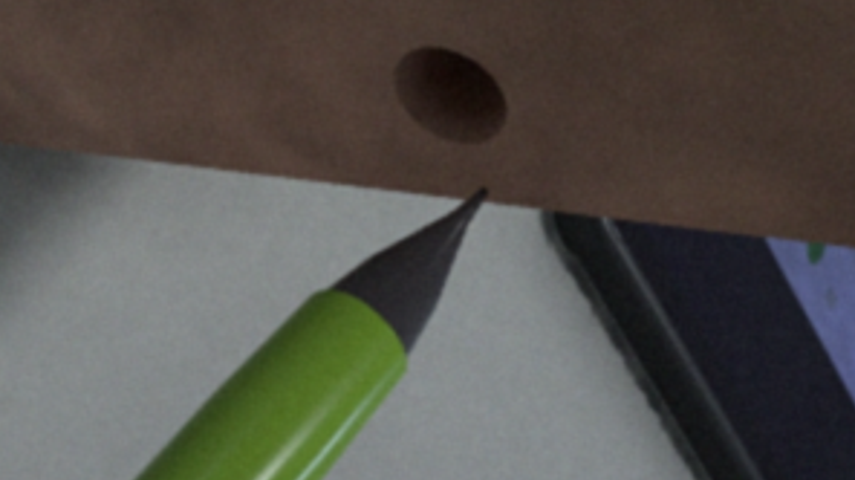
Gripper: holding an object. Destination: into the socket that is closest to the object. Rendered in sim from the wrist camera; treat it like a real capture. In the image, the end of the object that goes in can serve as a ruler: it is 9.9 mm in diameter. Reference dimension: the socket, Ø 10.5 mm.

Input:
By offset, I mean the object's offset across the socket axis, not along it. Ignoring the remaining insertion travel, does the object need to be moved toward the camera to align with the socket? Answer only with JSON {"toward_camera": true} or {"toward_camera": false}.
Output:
{"toward_camera": true}
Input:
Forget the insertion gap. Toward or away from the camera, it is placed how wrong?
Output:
Too far away from the camera
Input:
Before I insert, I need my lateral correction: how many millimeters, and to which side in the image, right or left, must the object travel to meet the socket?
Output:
7 mm, left
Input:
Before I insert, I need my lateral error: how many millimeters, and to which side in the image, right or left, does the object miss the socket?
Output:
7 mm, right
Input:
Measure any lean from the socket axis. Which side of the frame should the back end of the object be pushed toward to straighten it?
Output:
Right
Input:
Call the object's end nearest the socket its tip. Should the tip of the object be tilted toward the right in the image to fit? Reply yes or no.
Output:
no
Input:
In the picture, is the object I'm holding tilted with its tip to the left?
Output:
No
